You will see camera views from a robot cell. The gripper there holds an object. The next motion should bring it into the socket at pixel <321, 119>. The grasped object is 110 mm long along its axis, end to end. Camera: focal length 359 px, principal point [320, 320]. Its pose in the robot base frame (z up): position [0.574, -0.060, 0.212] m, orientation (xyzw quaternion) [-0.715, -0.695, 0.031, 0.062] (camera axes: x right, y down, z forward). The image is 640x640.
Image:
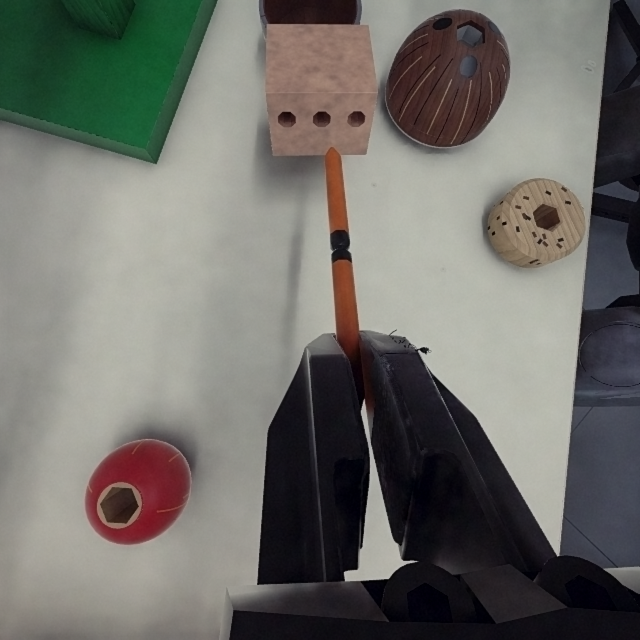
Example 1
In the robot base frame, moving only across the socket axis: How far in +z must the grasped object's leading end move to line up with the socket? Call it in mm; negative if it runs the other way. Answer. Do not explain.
-5.3

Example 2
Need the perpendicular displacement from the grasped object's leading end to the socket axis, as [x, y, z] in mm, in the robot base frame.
[1.3, -3.0, -5.3]

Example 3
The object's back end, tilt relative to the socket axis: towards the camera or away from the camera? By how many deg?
10° towards

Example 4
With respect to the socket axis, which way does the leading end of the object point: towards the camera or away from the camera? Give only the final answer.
away

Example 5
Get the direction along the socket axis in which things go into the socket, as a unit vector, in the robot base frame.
[-0.97, 0.00, -0.24]

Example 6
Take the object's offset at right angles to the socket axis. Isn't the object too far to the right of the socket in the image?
Yes

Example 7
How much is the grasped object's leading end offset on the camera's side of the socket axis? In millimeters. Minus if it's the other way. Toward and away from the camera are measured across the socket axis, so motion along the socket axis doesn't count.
+5.1

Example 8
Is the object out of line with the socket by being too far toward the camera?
Yes

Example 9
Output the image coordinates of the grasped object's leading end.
[331, 149]

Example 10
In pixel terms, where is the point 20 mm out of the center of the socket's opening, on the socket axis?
[323, 153]

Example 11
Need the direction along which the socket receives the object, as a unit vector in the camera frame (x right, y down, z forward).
[-0.04, -0.93, 0.37]

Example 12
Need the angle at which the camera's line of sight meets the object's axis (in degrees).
34

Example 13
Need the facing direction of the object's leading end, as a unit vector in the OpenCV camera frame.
[-0.03, -0.85, 0.52]

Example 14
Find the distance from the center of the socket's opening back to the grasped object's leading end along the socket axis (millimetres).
23.9

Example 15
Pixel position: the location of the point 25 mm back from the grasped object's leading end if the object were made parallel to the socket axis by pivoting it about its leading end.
[335, 199]

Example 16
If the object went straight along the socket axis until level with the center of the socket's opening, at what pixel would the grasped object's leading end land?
[329, 108]

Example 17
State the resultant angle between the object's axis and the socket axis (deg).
10
